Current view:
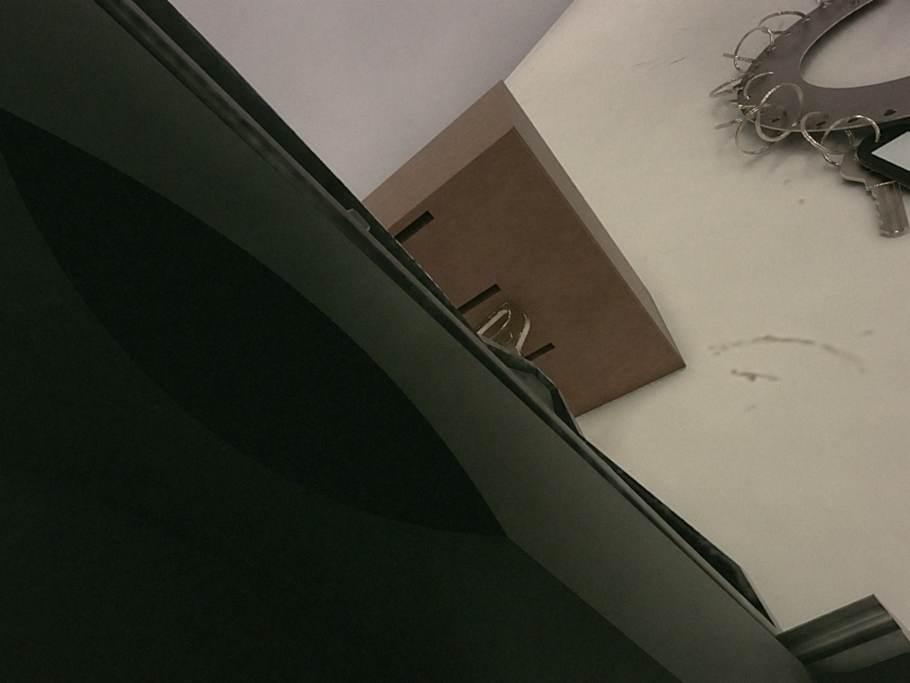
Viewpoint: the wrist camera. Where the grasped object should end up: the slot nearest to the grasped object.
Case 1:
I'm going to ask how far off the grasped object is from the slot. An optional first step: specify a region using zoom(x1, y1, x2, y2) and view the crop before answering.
zoom(390, 240, 560, 410)
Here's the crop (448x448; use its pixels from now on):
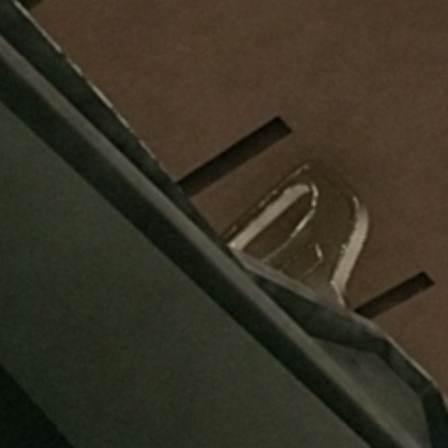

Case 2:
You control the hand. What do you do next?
Swing the grasped object's back end 11° left, pivoting on its leading end. Turn it 6° clockwise, as seen from its back end. Shift the grasped object 6.7 mm left and 1.8 mm to the far side. Then push it straight in.
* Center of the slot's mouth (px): [209, 172]
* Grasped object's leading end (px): [262, 202]
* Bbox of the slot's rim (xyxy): [129, 115, 293, 226]
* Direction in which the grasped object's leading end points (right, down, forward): [-0.18, -0.65, 0.74]

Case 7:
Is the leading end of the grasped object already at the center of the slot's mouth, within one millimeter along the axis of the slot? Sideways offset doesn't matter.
No
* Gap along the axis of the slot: 9.2 mm
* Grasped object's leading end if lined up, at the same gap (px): [211, 216]
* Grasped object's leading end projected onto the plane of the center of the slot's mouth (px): [259, 158]
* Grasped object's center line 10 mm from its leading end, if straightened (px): [266, 254]
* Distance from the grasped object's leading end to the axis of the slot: 6.9 mm
